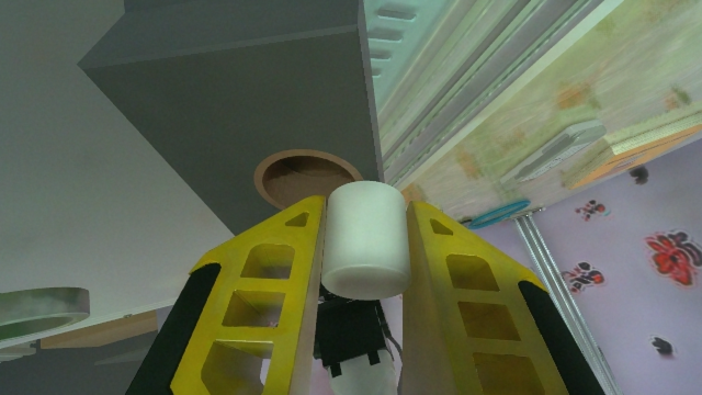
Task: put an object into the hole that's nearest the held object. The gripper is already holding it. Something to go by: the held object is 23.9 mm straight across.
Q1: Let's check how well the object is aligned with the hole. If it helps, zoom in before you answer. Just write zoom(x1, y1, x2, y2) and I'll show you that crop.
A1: zoom(210, 50, 520, 360)
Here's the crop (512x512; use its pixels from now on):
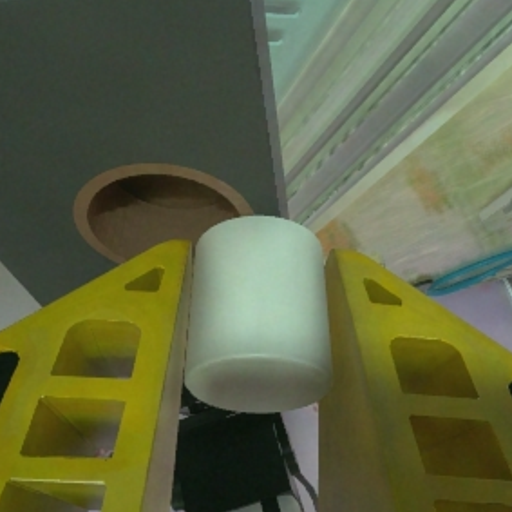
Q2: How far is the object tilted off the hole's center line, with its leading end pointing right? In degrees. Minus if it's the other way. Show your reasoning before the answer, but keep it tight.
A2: Leading end at (258, 256)
20 mm back along its center line: (258, 354)
If it were straight, that would be at (257, 355)
The difference has a component of 1.1 px right
At about 5.98 px/mm, that's 1.1 / 5.98 = 0.2 mm
Its back end leans asin(0.2 / 20) = 1° that way, so its leading end points left
Answer: -1
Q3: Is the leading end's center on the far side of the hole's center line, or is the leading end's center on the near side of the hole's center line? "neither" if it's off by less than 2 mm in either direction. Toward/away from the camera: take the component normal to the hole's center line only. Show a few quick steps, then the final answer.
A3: Leading end at (258, 256), hole at (166, 227)
Gap along the axis ≈ 0.7 mm
Pushed straight in, it lands at (258, 253)
Its miss has a component of 18.4 px to the far side
Scale that way ≈ 3.18 px/mm
Offset = 18.4 / 3.18 = 5.8 mm
Answer: Far side
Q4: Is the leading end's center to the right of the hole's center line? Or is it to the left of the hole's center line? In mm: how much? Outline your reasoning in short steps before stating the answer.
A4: Leading end at (258, 256), hole at (166, 227)
Gap along the axis ≈ 0.7 mm
Pushed straight in, it lands at (258, 253)
Its miss has a component of 93.8 px right
Scale that way ≈ 5.42 px/mm
Offset = 93.8 / 5.42 = 17.3 mm
Answer: Right, 17.3 mm
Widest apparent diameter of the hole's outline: 158 px
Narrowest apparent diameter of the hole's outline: 94 px
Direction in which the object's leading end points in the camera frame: [0.03, -0.81, 0.59]
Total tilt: 1 degree
